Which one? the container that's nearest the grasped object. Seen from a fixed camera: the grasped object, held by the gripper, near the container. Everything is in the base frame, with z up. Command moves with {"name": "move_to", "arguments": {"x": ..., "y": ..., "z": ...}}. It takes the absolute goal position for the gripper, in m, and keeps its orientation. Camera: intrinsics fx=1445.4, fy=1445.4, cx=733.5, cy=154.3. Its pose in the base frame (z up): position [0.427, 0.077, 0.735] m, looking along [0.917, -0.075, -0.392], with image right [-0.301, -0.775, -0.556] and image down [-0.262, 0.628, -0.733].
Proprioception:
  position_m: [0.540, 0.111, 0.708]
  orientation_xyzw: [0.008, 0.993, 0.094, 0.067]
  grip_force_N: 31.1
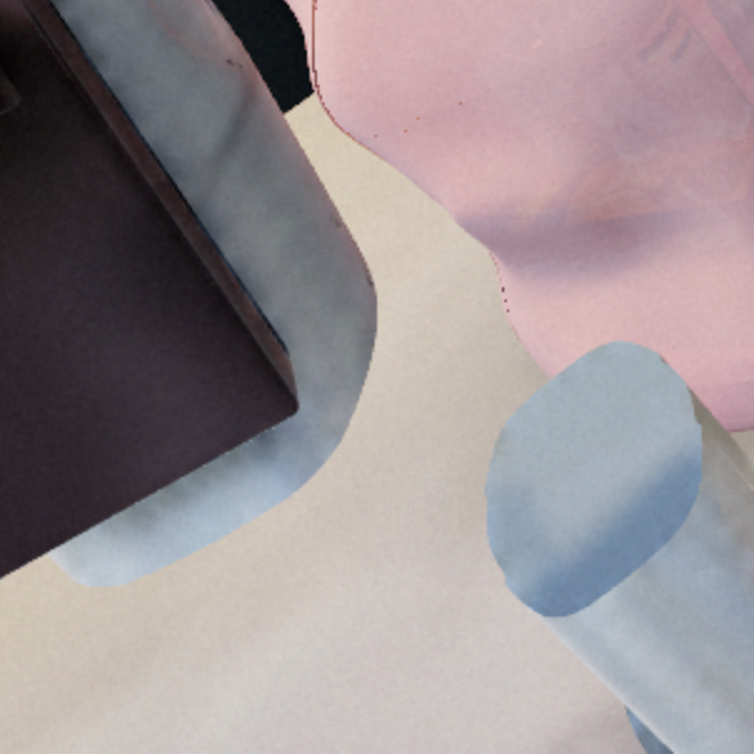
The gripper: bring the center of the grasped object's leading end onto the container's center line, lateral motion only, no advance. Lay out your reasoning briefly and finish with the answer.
Now at [0.540, 0.111, 0.708]
Move by [0.014, -0.015, 0.000]
x: 0.540 + 0.014 = 0.554
y: 0.111 - 0.015 = 0.096
z: 0.708 + 0.000 = 0.708
Answer: {"name": "move_to", "arguments": {"x": 0.554, "y": 0.096, "z": 0.708}}
